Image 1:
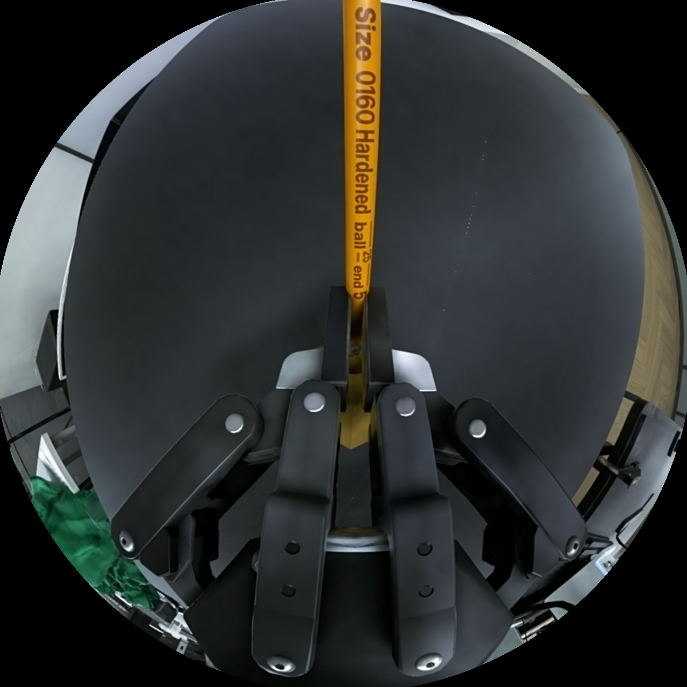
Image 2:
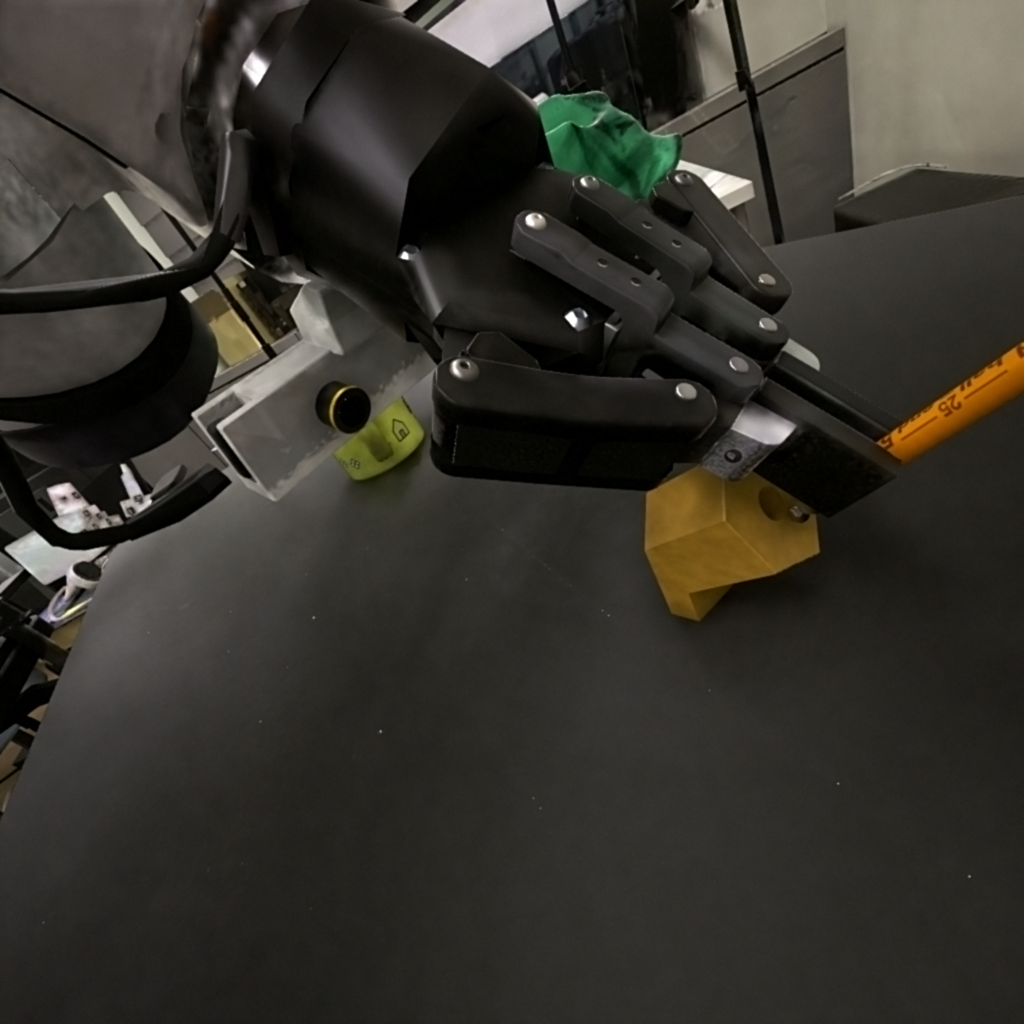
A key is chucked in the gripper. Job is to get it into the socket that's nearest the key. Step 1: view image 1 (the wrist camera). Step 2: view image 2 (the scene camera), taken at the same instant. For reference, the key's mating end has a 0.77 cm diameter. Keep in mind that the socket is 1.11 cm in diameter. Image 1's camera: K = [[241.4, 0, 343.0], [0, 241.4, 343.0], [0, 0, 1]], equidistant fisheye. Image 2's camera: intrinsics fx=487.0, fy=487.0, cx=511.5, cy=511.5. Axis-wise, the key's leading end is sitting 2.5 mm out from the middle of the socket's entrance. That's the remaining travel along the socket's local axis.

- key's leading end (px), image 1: (354, 351)
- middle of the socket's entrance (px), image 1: (354, 365)
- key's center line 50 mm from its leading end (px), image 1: (358, 251)
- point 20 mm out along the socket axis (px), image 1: (355, 326)
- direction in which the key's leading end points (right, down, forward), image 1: [0.01, 0.60, 0.80]
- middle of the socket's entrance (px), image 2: (772, 503)
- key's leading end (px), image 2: (793, 515)
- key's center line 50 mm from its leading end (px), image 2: (961, 406)
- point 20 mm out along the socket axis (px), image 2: (836, 479)
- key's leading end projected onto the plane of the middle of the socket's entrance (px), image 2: (785, 518)
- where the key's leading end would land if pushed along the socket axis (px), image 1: (354, 355)
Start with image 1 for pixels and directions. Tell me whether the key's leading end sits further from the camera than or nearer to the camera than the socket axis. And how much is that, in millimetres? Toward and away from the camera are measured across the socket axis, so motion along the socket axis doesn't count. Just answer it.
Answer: further, 6 mm
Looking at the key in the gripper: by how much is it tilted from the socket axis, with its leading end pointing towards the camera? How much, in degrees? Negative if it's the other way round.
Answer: -14.2
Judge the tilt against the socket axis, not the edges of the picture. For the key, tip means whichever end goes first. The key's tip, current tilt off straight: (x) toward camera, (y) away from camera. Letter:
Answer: y
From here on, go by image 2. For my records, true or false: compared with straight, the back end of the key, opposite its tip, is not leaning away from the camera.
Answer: True
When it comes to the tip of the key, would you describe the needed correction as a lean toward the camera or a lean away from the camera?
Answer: Toward
